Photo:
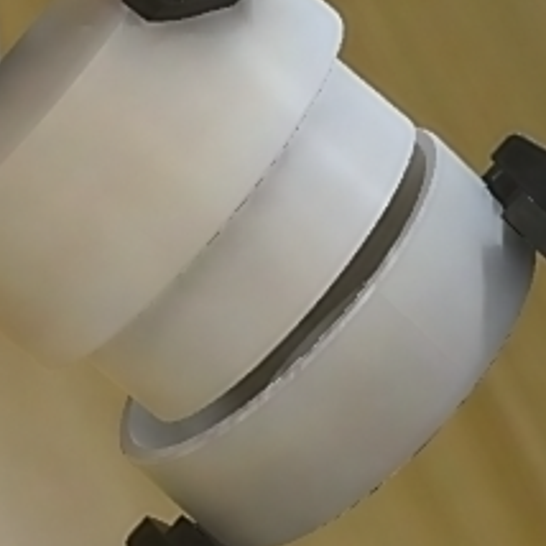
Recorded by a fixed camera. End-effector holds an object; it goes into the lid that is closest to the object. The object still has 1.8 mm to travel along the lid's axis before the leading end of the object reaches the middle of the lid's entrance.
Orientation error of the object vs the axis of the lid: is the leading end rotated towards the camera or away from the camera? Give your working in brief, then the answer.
If it were straight, the object would be seen about 73° from end-on
It's seen about 77° from end-on
Its rear end leans 77 - 73 = 4° away from the camera, so its leading end points towards the camera
Answer: Towards
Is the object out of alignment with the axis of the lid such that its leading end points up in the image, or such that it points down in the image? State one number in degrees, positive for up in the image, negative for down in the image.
3
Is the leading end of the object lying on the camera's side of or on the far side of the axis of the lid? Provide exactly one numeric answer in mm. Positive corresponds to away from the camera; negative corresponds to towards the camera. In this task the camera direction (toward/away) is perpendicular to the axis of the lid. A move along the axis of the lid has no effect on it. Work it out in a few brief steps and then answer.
Leading end at [282, 269], lid at [274, 292]
Gap along the axis ≈ 1.8 mm
Pushed straight in, it lands at [299, 285]
Its miss has a component of 13.5 px towards the camera
Scale that way ≈ 3.99 px/mm
Offset = 13.5 / 3.99 = 3.4 mm
Answer: -3.4
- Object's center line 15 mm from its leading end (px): [129, 141]
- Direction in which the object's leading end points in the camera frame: [0.77, 0.63, 0.14]
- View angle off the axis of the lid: 73 degrees
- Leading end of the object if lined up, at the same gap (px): [257, 276]
